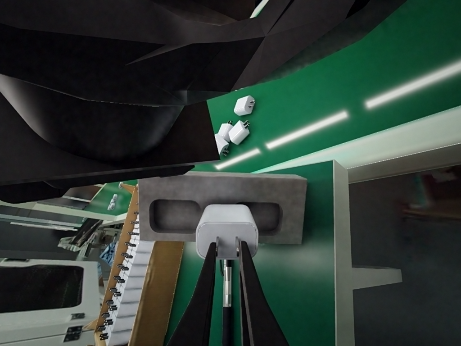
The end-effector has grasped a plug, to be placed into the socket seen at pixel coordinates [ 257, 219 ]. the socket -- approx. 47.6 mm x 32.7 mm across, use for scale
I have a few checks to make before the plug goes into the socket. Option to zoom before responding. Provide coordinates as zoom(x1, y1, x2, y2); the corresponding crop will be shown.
zoom(110, 130, 320, 340)
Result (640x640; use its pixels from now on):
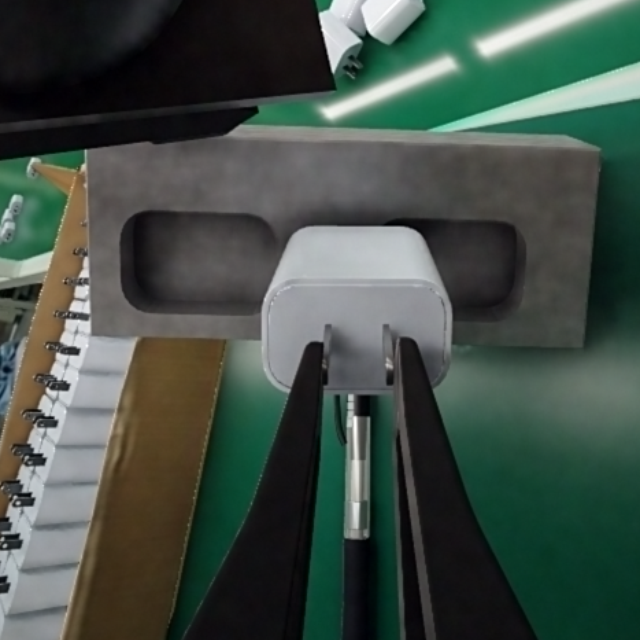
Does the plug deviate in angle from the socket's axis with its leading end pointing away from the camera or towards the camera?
Away
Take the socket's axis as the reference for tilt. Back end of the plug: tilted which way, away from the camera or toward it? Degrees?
Toward the camera, 2°
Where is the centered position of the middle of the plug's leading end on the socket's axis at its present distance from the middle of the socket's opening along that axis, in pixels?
[451, 277]
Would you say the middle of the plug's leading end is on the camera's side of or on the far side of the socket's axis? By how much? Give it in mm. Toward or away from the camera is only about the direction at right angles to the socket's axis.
Camera's side, 8.3 mm
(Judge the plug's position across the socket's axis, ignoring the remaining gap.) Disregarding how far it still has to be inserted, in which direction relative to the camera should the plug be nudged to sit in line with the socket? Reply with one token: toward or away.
away
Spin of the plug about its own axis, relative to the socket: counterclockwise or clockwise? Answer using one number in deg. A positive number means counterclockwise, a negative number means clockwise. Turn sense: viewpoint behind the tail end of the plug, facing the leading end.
1
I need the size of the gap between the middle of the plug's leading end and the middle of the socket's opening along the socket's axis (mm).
5.6 mm
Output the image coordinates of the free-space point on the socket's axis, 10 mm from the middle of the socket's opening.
[453, 283]
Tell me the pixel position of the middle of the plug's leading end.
[357, 270]
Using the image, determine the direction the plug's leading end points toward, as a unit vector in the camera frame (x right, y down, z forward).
[-0.02, -0.10, 1.00]
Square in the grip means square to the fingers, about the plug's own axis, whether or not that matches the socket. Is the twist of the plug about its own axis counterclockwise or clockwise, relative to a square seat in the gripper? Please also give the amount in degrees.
Counterclockwise, 2 degrees
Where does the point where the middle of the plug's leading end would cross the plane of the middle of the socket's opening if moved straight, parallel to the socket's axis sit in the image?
[357, 263]
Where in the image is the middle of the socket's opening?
[448, 270]
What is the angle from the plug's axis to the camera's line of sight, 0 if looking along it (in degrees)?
20 degrees
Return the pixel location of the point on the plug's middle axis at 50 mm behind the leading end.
[357, 354]
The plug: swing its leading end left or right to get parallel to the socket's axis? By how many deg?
Right, 1 degree
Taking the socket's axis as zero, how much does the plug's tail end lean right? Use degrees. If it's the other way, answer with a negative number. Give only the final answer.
1
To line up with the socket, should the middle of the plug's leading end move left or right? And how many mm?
Right, 26.9 mm
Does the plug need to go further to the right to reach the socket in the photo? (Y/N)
Y
